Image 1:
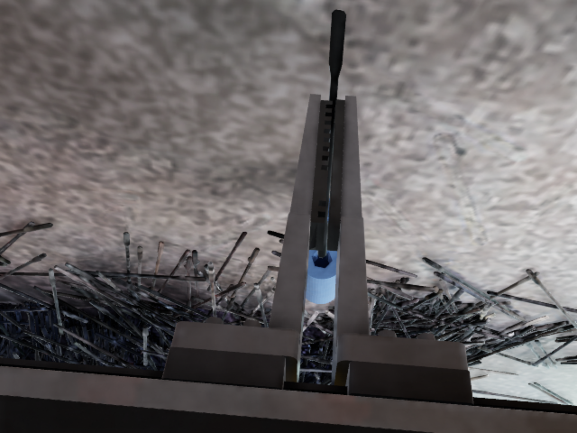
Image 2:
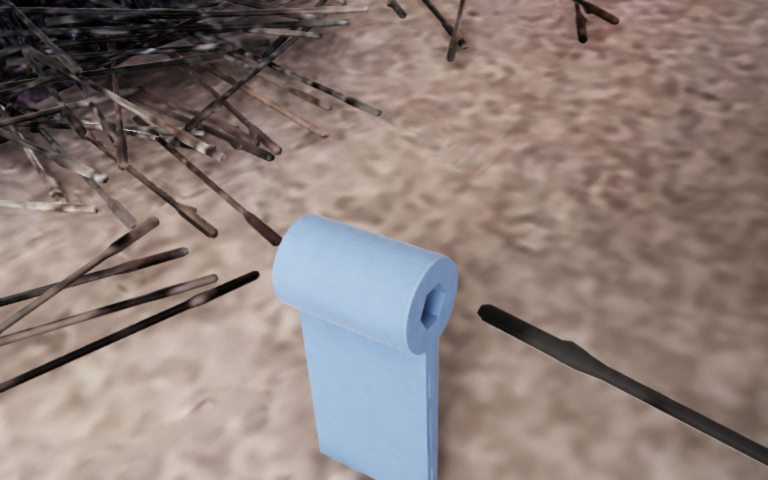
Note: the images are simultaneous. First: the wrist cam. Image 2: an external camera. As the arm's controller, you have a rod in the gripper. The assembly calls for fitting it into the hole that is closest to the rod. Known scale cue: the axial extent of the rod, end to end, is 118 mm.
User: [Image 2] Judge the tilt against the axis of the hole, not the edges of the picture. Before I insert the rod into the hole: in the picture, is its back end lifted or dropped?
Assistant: Dropped
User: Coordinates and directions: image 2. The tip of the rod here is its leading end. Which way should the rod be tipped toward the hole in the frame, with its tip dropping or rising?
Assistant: dropping
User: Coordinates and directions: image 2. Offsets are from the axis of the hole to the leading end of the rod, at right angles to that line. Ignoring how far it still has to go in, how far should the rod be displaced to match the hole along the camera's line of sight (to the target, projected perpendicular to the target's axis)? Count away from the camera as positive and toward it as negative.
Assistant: +2.5 mm
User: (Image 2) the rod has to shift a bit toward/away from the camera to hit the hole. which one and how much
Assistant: away, 2.5 mm
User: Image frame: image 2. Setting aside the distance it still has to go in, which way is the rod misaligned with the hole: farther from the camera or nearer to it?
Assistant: Nearer
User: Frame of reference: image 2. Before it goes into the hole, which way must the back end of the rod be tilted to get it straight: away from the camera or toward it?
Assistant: The back end must be tilted 9° toward the camera.
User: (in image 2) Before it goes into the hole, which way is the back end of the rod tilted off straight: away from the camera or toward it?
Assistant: The back end is tilted 9° away from the camera.
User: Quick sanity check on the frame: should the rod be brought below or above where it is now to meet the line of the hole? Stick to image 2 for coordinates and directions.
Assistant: Below
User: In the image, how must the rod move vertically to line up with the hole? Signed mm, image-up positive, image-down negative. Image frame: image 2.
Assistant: -2.5 mm
